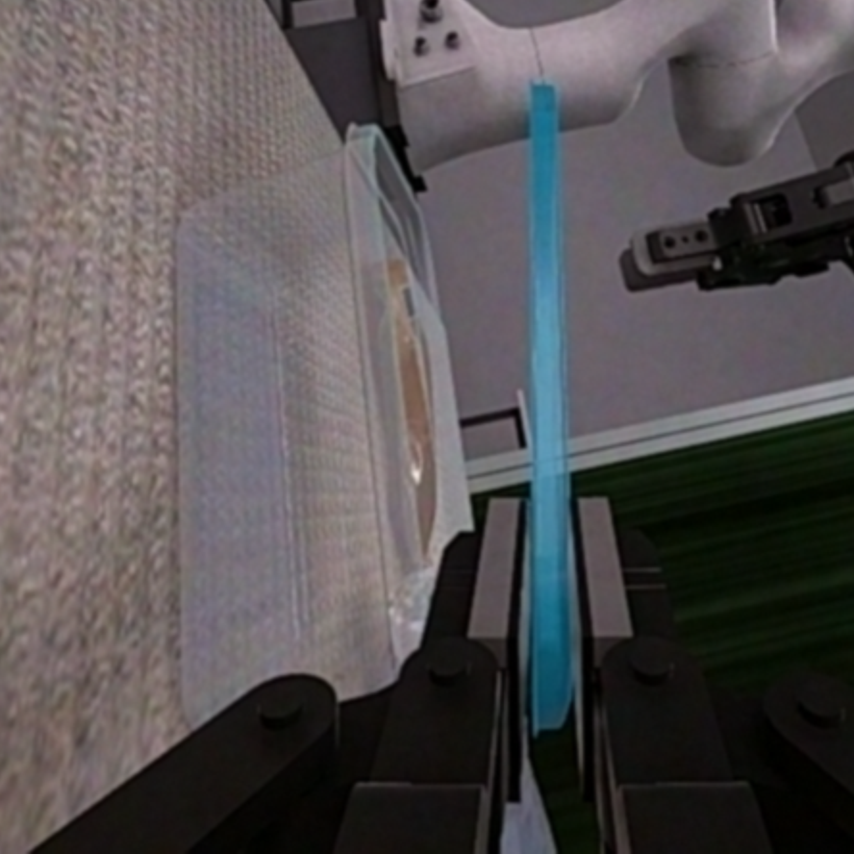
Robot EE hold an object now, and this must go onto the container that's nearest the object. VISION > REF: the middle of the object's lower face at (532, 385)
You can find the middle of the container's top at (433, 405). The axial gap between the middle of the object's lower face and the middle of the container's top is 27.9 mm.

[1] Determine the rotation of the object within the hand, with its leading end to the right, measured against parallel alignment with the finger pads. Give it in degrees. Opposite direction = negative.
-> -89

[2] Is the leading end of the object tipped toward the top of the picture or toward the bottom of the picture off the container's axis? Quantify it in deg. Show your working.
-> Leading end at (532, 385)
10 mm back along its center line: (569, 385)
If it were straight, that would be at (568, 377)
The difference has a component of 7.5 px toward the bottom of the picture
At about 3.97 px/mm, that's 7.5 / 3.97 = 1.9 mm
Its back end leans asin(1.9 / 10) = 11° that way, so its leading end points toward the top of the picture
Answer: 11° up

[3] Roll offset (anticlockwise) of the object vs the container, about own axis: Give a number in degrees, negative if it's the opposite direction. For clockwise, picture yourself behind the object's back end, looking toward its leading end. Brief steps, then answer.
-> Across its leading end, its midline runs from (531, 167) to (533, 729)
Matched to the container, that would run from (531, 134) to (533, 718)
So it's rolled about 17° clockwise
Answer: -17

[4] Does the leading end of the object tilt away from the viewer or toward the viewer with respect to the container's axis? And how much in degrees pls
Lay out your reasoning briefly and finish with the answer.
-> If it were straight, the object would be seen about 90° from end-on
It's seen about 90° from end-on
Its back end leans 90 - 90 = 0°
Answer: 0°

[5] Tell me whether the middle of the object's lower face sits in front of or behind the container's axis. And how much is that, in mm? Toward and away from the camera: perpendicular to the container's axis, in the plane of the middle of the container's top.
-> Can't tell exactly from this view: probably between 21.0 mm in front and 2.0 mm in front. I'd look again from closer, or from another side.

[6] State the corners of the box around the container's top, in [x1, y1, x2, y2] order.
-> [372, 130, 485, 753]

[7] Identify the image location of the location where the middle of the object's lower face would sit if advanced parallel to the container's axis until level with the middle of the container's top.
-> (428, 407)

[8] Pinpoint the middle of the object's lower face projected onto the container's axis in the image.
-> (531, 385)

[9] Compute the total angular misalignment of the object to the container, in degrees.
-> 11
